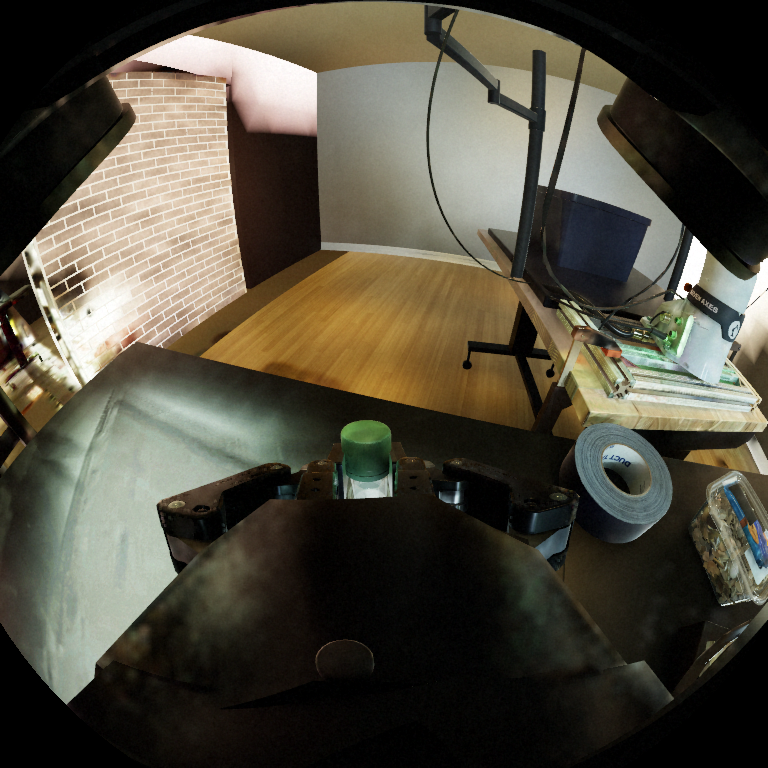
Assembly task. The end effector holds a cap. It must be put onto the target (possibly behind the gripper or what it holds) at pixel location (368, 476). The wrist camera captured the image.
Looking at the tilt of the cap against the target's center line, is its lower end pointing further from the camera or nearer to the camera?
Nearer

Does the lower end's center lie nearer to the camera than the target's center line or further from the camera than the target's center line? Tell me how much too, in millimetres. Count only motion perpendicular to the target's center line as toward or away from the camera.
2 mm further

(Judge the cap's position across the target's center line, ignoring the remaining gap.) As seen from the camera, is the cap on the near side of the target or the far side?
far

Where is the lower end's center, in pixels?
(367, 468)

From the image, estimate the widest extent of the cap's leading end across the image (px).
47

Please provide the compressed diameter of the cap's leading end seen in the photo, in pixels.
27

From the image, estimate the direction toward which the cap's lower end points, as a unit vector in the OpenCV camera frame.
[0.01, 0.94, 0.35]

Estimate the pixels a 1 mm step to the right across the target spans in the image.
1.9

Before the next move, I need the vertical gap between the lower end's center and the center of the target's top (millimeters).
5

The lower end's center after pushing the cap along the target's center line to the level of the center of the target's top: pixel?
(367, 473)

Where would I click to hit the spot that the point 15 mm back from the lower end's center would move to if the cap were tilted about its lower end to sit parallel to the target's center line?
(366, 450)

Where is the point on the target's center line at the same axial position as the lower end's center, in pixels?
(367, 470)
